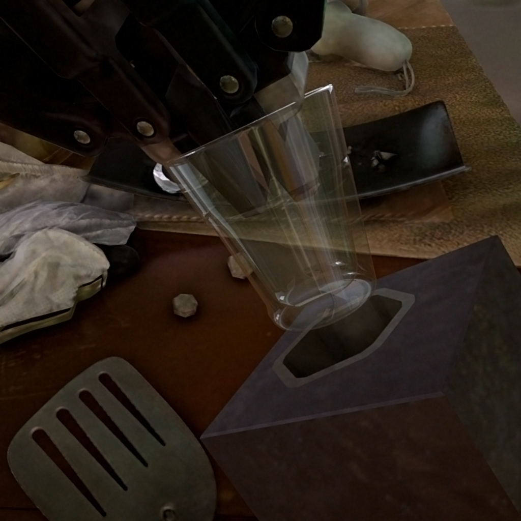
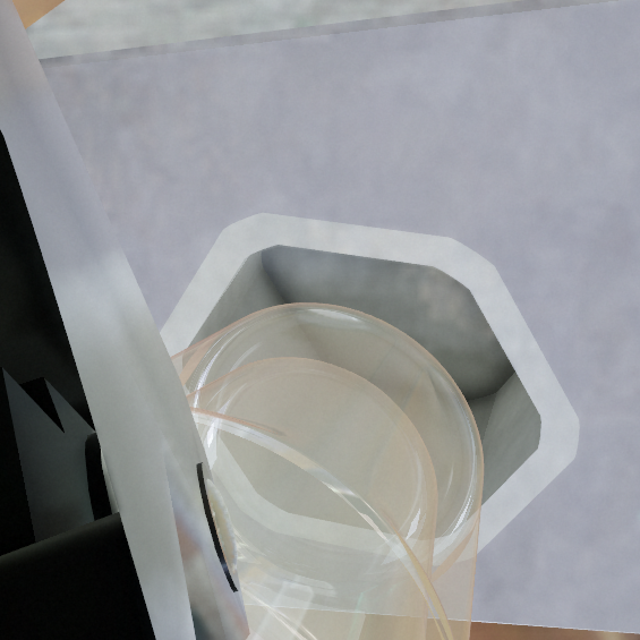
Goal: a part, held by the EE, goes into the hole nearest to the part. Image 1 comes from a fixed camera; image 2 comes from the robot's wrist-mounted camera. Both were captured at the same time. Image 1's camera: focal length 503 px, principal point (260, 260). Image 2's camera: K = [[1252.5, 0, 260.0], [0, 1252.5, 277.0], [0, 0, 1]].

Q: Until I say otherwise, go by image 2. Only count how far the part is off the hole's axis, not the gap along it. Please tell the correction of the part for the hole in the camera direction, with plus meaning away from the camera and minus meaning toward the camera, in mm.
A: +3.1 mm

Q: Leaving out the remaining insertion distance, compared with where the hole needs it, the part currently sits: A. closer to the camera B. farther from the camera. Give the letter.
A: A

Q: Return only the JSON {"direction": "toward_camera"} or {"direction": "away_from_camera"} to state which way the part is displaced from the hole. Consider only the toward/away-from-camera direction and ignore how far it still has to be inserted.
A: {"direction": "toward_camera"}

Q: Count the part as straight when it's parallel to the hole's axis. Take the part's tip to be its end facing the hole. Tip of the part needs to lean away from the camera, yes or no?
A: No

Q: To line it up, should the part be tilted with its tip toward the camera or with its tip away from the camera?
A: Tilt it 10° with its tip toward the camera.

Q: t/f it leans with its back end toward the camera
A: true

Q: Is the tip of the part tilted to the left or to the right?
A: The tip is tilted to the right.

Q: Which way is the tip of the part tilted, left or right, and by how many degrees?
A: Right, 5 degrees
